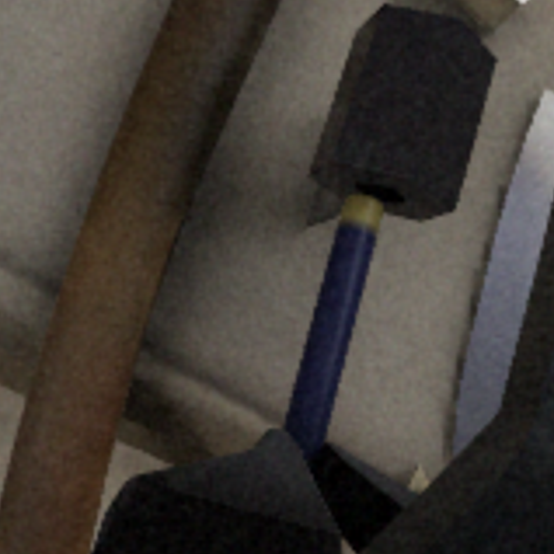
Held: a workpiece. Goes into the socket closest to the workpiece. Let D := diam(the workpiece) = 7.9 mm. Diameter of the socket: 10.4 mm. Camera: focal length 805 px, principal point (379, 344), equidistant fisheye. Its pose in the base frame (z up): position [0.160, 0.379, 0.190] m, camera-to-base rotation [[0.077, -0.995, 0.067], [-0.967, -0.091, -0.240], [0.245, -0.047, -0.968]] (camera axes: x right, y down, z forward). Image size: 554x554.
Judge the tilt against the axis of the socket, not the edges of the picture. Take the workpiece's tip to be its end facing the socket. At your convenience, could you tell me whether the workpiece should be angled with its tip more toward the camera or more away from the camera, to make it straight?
Toward
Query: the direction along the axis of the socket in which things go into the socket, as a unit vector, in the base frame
[0.98, -0.21, 0.00]
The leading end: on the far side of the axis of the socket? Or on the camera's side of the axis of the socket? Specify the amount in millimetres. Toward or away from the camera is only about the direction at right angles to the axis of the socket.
Can't tell exactly from this view: somewhere between 9.0 mm to the camera's side and 1.0 mm to the far side. I'd look again from closer, or from another side.
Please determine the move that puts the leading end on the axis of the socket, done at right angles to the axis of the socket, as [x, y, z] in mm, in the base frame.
[-0.6, -2.6, -2.2]
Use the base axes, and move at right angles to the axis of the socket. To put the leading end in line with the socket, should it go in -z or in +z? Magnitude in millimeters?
-z, 2.2 mm
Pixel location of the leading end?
(365, 201)
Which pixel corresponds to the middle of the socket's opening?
(379, 193)
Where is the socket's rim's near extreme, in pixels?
(382, 186)
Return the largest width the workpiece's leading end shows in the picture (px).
40 px
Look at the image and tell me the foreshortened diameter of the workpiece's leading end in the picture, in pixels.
16 px
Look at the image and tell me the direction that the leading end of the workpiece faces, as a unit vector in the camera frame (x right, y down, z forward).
[0.23, -0.94, 0.25]
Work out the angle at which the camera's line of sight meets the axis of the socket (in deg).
73°
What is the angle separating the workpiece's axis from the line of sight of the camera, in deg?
66°
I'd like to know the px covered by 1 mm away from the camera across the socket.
1.5
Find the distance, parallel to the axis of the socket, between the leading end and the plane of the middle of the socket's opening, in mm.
3.2 mm
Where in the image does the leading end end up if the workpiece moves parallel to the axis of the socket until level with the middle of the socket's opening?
(370, 186)
